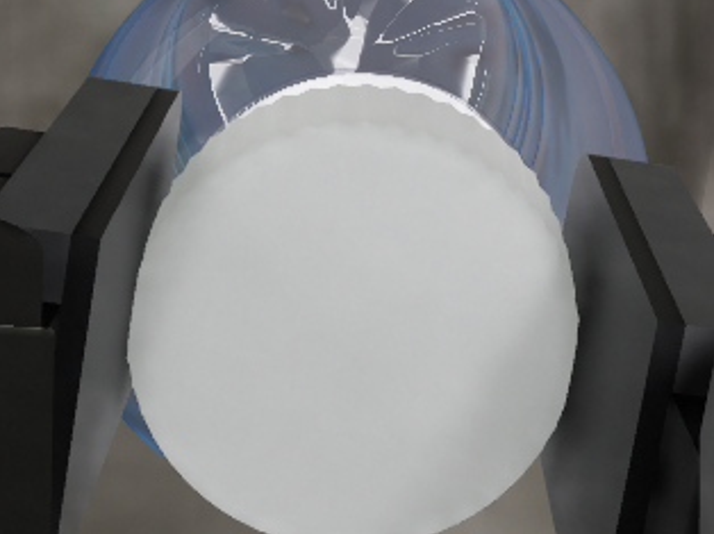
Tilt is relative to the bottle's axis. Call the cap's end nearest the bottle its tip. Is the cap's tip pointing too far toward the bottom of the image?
No

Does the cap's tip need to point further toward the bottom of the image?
Yes

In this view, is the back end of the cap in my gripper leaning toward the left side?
Yes
